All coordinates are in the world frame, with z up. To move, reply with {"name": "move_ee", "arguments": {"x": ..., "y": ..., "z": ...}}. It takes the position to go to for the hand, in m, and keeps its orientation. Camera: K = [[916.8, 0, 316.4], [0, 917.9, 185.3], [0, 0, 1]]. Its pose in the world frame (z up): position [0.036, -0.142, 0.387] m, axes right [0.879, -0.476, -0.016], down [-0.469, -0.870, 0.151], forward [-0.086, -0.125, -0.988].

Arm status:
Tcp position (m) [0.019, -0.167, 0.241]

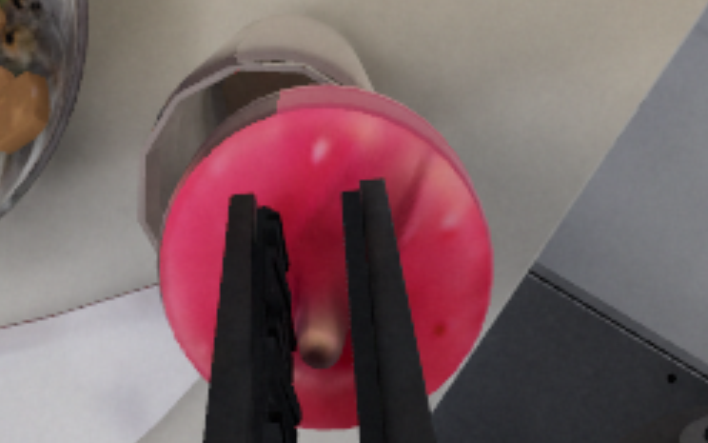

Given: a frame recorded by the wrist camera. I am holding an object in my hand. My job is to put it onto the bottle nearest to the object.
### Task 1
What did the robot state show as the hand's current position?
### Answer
[0.019, -0.167, 0.241]
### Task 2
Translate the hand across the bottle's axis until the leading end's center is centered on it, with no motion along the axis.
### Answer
{"name": "move_ee", "arguments": {"x": 0.011, "y": -0.155, "z": 0.241}}
